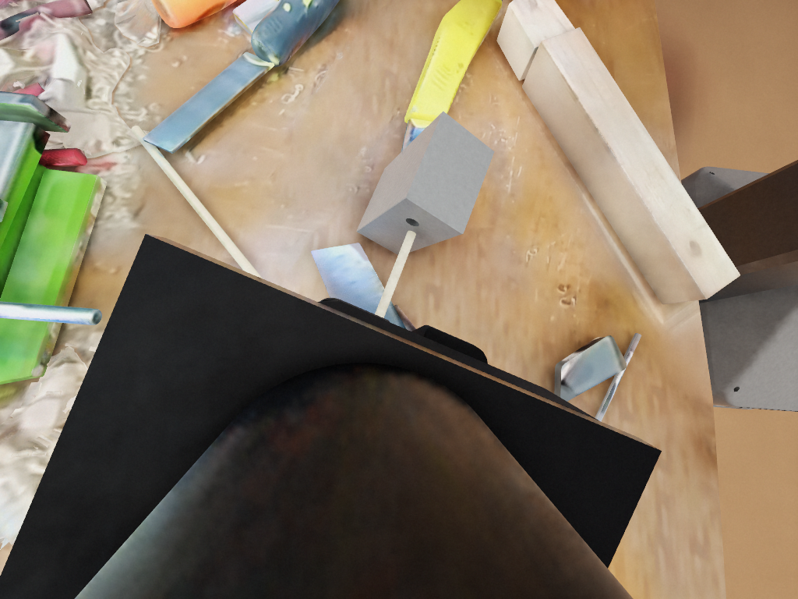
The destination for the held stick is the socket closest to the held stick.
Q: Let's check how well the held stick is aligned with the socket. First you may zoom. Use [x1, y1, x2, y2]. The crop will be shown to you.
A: [350, 190, 450, 290]
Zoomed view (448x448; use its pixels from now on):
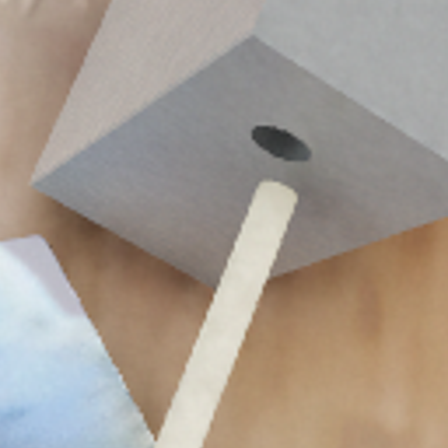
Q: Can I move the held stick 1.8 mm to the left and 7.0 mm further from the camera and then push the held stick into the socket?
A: No. That move goes the wrong way. Tilt the held stick's tail end 4 degrees further from the camera, pivoting on its leading end. Move the held stick 1.8 mm to the left and 7.0 mm nearer to the camera. Then push it straight in.
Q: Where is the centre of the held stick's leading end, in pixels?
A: [277, 192]
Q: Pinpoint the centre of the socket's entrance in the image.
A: [280, 144]
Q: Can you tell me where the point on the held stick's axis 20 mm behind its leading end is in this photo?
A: [219, 343]
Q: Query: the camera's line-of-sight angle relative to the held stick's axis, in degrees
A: 64
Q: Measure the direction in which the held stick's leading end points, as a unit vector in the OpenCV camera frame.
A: [0.34, -0.90, 0.26]
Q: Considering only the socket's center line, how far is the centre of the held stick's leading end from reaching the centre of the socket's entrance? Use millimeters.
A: 2.5 mm
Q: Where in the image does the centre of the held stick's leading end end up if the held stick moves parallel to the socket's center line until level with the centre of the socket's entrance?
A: [285, 173]
